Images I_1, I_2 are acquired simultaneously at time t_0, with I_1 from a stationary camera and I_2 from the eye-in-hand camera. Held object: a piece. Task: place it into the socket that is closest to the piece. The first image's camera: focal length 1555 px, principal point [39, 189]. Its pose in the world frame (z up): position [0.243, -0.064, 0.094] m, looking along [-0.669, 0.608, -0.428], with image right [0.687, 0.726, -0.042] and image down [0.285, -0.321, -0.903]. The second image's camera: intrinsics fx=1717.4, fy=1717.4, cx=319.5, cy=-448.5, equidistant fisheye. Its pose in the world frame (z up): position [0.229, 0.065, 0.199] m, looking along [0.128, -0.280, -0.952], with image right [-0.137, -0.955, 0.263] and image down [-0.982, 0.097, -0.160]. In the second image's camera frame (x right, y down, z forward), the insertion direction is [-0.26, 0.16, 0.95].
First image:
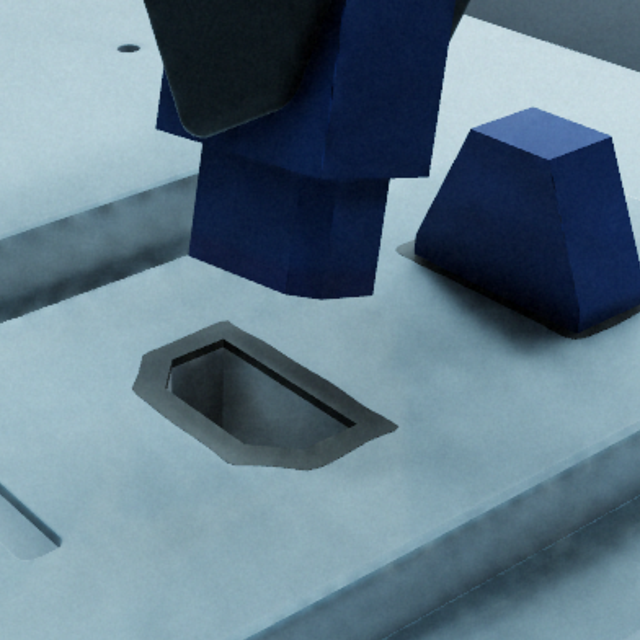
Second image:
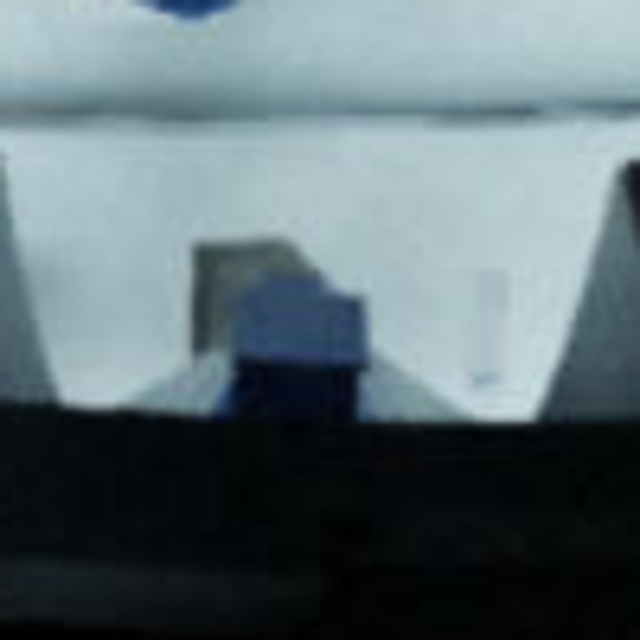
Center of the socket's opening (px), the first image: [246, 397]
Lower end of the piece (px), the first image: [270, 272]
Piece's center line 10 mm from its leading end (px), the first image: [286, 157]
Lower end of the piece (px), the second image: [298, 346]
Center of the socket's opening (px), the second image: [258, 340]
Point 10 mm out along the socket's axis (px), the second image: [280, 366]
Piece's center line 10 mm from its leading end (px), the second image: [296, 386]
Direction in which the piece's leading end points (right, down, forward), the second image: [0.00, 0.05, 1.00]
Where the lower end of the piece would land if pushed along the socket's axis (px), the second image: [265, 310]
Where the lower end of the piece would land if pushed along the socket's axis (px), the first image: [266, 417]

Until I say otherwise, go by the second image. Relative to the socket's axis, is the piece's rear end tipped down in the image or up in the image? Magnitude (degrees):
7° down

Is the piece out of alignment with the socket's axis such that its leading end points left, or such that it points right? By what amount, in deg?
15° right

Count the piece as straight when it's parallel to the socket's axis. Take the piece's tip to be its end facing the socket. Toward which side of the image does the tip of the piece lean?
Right

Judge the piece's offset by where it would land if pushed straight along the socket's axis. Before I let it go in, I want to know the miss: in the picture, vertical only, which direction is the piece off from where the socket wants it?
Up

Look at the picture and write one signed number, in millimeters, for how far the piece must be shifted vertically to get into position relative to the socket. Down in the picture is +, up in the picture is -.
+3.5 mm
